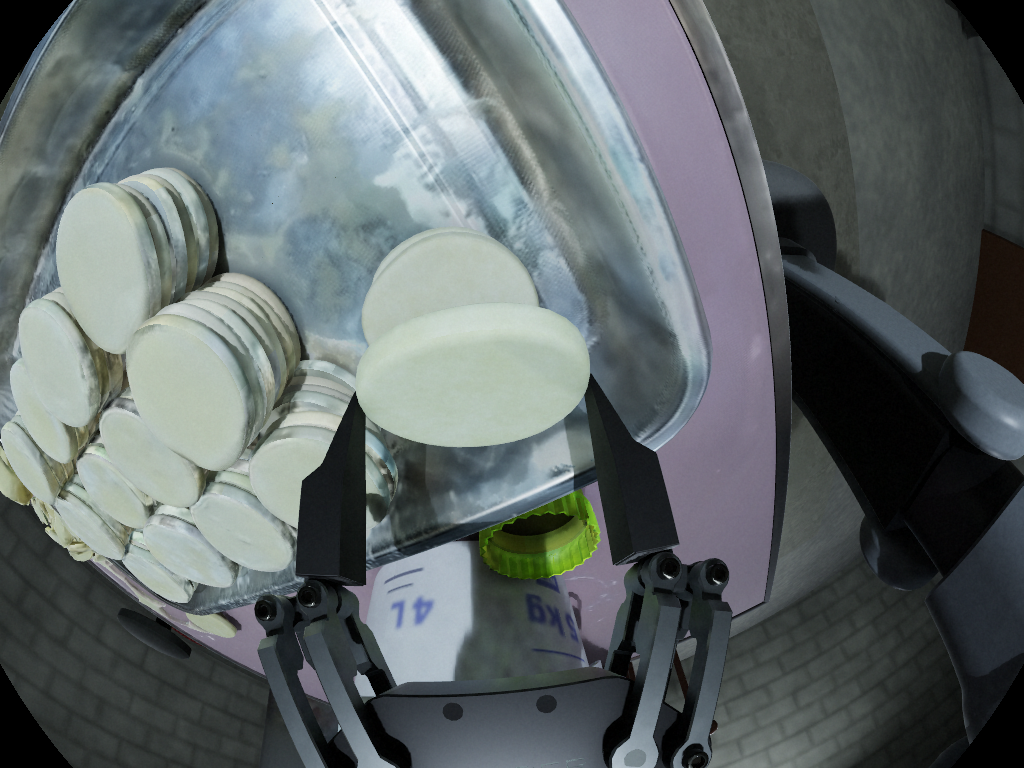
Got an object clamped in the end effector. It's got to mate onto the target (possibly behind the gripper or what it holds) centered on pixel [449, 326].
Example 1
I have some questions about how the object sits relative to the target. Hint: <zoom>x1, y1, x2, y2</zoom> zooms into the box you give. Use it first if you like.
<zoom>230, 170, 680, 620</zoom>
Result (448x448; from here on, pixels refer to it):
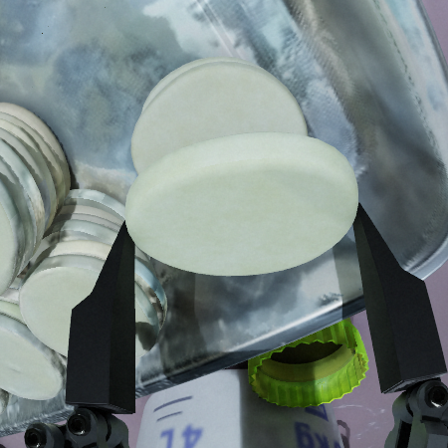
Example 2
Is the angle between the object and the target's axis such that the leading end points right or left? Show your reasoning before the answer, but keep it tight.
Leading end at [243, 207]
10 mm back along its center line: [245, 234]
If it were straight, that would be at [243, 224]
The difference has a component of 2.4 px right
At about 3.27 px/mm, that's 2.4 / 3.27 = 0.7 mm
Its tail end leans asin(0.7 / 10) = 4° that way, so its leading end points left
=> Left
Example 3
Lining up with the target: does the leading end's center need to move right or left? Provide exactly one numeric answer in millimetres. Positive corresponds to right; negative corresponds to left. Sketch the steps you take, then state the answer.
Leading end at [243, 207], target at [218, 155]
Gap along the axis ≈ 41.1 mm
Pushed straight on, it lands at [242, 155]
Its miss has a component of 24.0 px right
Scale that way ≈ 2.43 px/mm
Offset = 24.0 / 2.43 = 9.9 mm
=> -9.9
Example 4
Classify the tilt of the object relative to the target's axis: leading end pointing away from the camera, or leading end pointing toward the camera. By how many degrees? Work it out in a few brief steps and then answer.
If it were straight, the object would be seen about 31° from end-on
It's seen about 59° from end-on
Its tail end leans 59 - 31 = 28° away from the camera, so its leading end points toward the camera
=> 28 degrees toward
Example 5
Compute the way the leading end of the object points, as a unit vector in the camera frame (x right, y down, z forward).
[-0.10, -0.86, 0.50]
